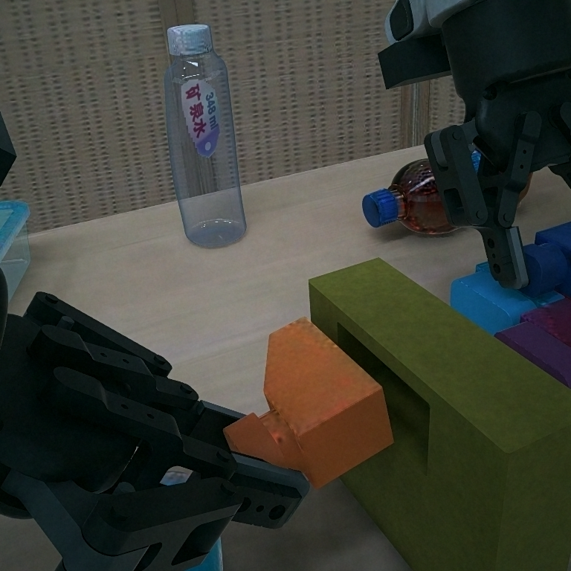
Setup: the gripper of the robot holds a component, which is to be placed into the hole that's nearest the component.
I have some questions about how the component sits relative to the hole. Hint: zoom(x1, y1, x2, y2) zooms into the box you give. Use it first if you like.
zoom(170, 220, 500, 550)
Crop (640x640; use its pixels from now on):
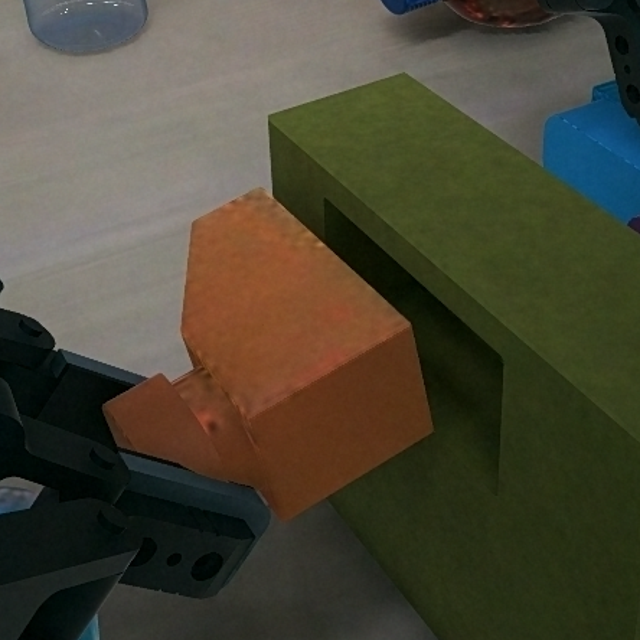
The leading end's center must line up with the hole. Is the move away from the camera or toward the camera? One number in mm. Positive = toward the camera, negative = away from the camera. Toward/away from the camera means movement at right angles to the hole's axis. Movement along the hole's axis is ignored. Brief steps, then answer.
Leading end at (343, 301), hole at (405, 337)
Gap along the axis ≈ 4.9 mm
Pushed straight in, it lands at (363, 294)
Its miss has a component of 22.6 px away from the camera
Scale that way ≈ 1.96 px/mm
Offset = 22.6 / 1.96 = 11.5 mm
So: 11.5
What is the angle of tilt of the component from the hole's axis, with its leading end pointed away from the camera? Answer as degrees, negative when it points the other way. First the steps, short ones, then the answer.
If it were straight, the component would be seen about 67° from end-on
It's seen about 73° from end-on
Its rear end leans 73 - 67 = 6° away from the camera, so its leading end points toward the camera
So: -6
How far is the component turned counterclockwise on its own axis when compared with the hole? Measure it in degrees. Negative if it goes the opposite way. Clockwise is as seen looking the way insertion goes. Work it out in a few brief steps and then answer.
Across its leading end, its midline runs from (330, 247) to (356, 352)
Matched to the hole, that would run from (330, 247) to (356, 352)
So it's rolled about 0°
So: 0
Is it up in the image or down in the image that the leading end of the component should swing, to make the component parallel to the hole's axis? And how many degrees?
8° down
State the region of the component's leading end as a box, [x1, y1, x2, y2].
[260, 183, 436, 432]
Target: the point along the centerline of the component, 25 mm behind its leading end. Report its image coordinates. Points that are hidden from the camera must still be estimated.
(245, 356)
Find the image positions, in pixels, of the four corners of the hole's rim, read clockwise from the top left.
(323, 195), (504, 358), (497, 498), (328, 321)
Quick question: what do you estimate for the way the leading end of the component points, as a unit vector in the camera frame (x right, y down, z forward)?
[0.86, -0.44, 0.27]
